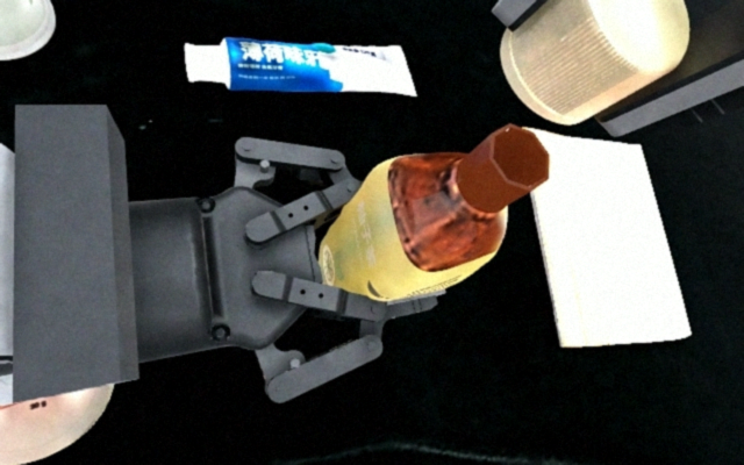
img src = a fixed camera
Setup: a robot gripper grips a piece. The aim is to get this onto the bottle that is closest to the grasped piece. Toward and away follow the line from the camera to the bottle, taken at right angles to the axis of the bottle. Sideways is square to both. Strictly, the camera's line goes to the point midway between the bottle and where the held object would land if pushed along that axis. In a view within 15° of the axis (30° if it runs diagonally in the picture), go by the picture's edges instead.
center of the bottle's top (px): [520, 156]
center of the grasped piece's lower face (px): [548, 69]
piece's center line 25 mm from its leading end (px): [641, 5]
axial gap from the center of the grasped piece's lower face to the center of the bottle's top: 31 mm
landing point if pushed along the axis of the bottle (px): [481, 131]
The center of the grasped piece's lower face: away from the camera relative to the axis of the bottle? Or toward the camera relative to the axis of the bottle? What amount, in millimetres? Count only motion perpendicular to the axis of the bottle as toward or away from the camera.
toward, 6 mm
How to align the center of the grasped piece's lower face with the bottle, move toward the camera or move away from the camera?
away
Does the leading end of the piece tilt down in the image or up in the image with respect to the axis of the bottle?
up
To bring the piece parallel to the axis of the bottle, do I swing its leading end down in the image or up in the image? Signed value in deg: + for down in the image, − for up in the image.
8
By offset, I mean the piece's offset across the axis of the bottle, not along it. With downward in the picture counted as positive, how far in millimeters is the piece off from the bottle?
-15 mm
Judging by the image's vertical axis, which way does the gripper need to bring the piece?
Down
